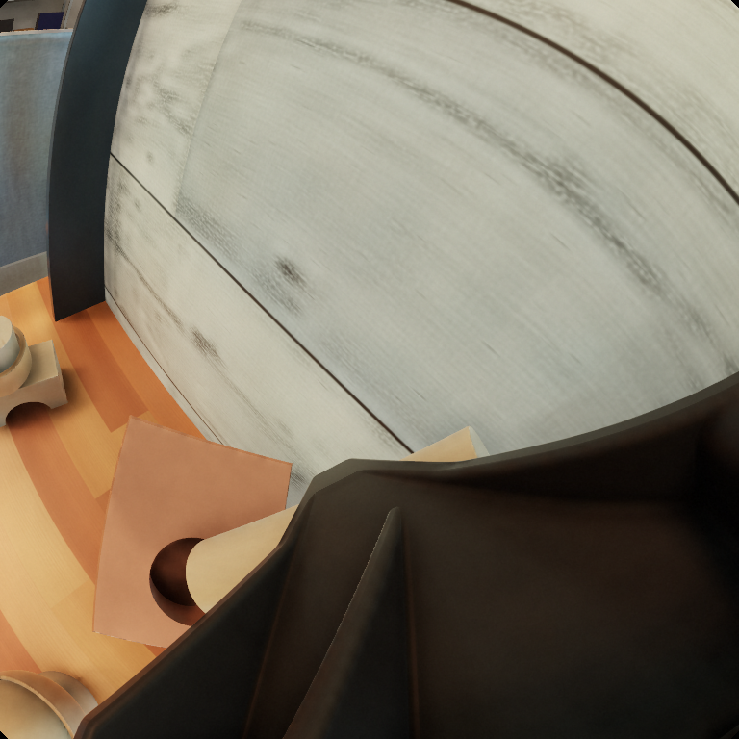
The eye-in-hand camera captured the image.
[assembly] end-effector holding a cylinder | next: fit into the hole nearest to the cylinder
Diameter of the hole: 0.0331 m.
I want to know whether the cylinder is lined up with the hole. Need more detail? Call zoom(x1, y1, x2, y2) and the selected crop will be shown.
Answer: zoom(120, 460, 370, 710)
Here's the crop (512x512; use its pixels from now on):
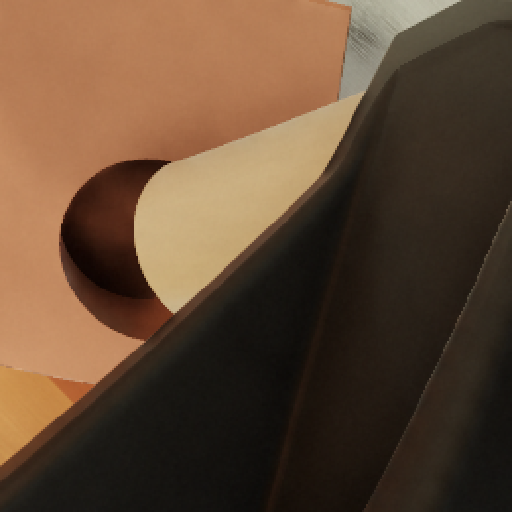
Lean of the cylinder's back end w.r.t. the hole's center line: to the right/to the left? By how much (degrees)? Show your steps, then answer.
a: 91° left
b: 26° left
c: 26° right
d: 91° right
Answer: Leading end at (208, 244)
10 mm back along its center line: (248, 236)
If it were straight, that would be at (221, 258)
The difference has a component of 28.9 px to the right
At about 6.5 px/mm, that's 28.9 / 6.5 = 4.4 mm
Its back end leans asin(4.4 / 10) = 26° that way, so its leading end points to the left
=> c
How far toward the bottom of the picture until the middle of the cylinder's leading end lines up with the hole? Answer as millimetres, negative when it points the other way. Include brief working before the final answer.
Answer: Leading end at (208, 244), hole at (155, 252)
Gap along the axis ≈ 9.6 mm
Pushed straight in, it lands at (197, 233)
Its miss has a component of 21.8 px toward the top of the picture
Scale that way ≈ 5.53 px/mm
Offset = 21.8 / 5.53 = 3.9 mm
=> 3.9
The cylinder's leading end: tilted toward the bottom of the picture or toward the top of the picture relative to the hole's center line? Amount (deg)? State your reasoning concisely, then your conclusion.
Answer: Leading end at (208, 244)
10 mm back along its center line: (248, 236)
If it were straight, that would be at (221, 258)
The difference has a component of 21.0 px toward the top of the picture
At about 6.3 px/mm, that's 21.0 / 6.3 = 3.3 mm
Its back end leans asin(3.3 / 10) = 19° that way, so its leading end points toward the bottom of the picture
=> 19° down
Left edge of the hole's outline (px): (59, 243)
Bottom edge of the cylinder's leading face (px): (228, 330)
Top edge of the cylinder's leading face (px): (191, 159)
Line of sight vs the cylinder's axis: 39°
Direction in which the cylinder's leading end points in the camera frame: [-0.84, 0.48, 0.27]
